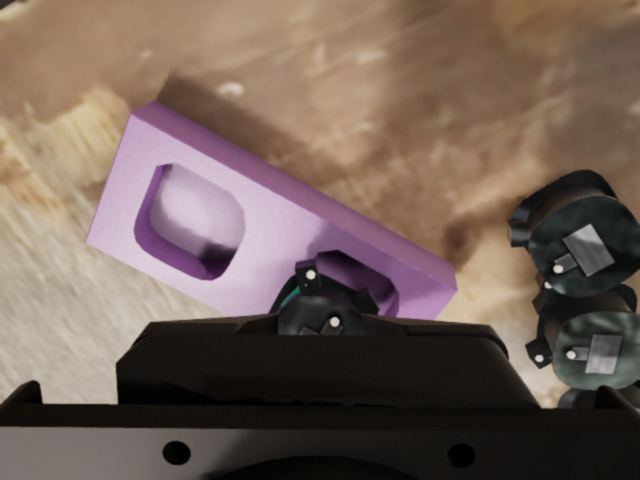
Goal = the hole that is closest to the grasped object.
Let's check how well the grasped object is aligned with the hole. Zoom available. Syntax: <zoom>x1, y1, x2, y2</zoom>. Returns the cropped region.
<zoom>170, 190, 410, 430</zoom>
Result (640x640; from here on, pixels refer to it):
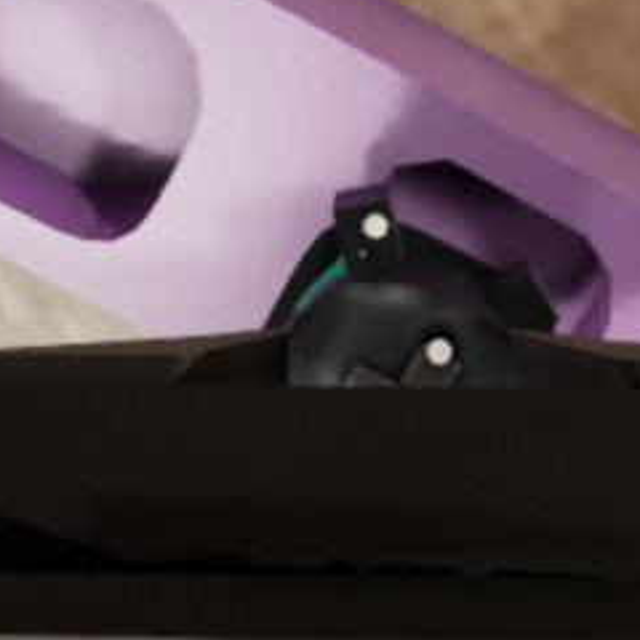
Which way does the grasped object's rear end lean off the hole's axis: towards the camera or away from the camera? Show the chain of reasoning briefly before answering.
If it were straight, the grasped object would be seen about 35° from end-on
It's seen about 22° from end-on
Its rear end leans 35 - 22 = 13° towards the camera, so its leading end points away from the camera
Answer: towards
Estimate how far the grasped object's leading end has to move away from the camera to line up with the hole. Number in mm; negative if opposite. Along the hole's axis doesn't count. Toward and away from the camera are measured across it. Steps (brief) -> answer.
Leading end at [405, 346], hole at [463, 311]
Gap along the axis ≈ 8.7 mm
Pushed straight in, it lands at [413, 310]
Its miss has a component of 8.7 px away from the camera
Scale that way ≈ 6.1 px/mm
Offset = 8.7 / 6.1 = 1.4 mm
Answer: -1.4
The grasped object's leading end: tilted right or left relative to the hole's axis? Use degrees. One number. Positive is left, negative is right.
5
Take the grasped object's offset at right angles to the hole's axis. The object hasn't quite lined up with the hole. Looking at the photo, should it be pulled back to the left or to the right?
It should be pulled back to the right.
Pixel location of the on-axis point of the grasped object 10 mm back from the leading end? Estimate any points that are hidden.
[405, 376]
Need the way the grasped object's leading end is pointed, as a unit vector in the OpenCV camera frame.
[0.00, -0.24, 0.97]
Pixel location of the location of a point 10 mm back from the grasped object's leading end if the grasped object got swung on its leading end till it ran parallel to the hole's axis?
[395, 391]
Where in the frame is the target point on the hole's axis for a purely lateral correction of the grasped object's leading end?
[457, 347]
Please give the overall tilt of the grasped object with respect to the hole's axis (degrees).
14
